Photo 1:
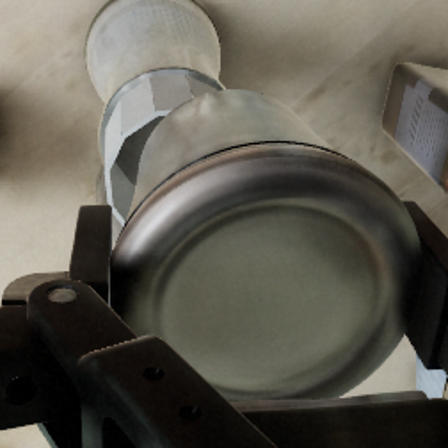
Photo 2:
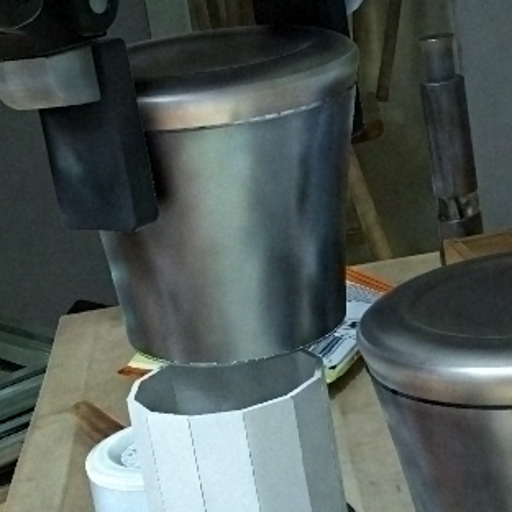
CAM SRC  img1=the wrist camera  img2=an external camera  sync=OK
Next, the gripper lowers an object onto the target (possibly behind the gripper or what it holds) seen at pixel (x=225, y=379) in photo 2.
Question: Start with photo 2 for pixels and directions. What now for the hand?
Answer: Swing the object's tail end 3° left and 2° to the far side, pivoting on its leading end. Move the object 5 mm left and 12 mm to the near side. Then guide it straight on.
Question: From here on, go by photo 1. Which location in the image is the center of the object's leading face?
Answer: [229, 175]
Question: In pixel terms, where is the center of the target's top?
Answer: [181, 182]
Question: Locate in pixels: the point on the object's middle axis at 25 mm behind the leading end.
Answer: [243, 220]
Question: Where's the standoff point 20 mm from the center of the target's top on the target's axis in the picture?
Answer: [188, 212]
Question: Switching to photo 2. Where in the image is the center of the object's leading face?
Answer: [237, 325]
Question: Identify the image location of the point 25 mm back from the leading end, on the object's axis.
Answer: [223, 217]
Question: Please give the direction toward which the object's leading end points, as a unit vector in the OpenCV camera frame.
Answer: [0.13, 0.95, 0.30]
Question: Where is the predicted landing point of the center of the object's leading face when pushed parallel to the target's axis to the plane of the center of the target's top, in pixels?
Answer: [242, 357]
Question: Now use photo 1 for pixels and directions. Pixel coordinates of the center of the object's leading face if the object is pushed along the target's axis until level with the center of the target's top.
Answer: [225, 165]
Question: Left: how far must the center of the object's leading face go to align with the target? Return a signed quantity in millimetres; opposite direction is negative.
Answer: +13
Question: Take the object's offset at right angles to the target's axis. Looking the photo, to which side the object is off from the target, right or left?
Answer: Right
